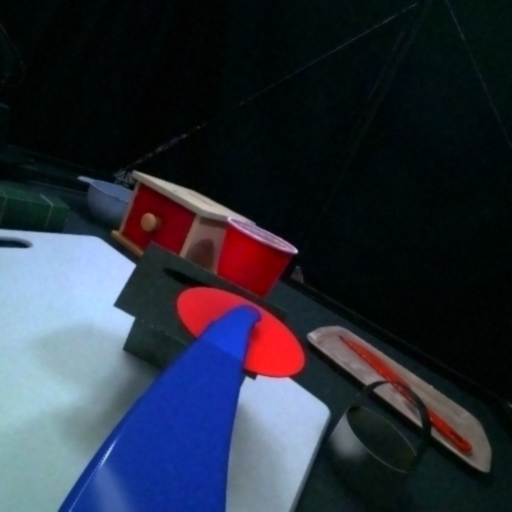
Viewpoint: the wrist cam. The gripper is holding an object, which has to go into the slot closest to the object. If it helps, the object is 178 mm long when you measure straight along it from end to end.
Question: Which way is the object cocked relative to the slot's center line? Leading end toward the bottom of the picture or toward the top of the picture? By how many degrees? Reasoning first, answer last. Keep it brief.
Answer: Leading end at (248, 300)
50 mm back along its center line: (237, 349)
If it were straight, that would be at (248, 302)
The difference has a component of 47.4 px toward the bottom of the picture
At about 2.75 px/mm, that's 47.4 / 2.75 = 17.2 mm
Its tail end leans asin(17.2 / 50) = 20° that way, so its leading end points toward the top of the picture
Final answer: up, 20°
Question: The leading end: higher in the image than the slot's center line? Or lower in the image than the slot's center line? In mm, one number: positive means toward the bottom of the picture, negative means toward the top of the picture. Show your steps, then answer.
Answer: Leading end at (248, 300), slot at (211, 293)
Gap along the axis ≈ 10.8 mm
Pushed straight in, it lands at (248, 300)
Its miss has a component of 6.8 px toward the bottom of the picture
Scale that way ≈ 1.74 px/mm
Offset = 6.8 / 1.74 = 3.9 mm
Final answer: +3.9
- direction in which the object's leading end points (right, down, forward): [0.05, -0.21, 0.98]
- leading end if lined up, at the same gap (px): (208, 293)
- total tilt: 21°
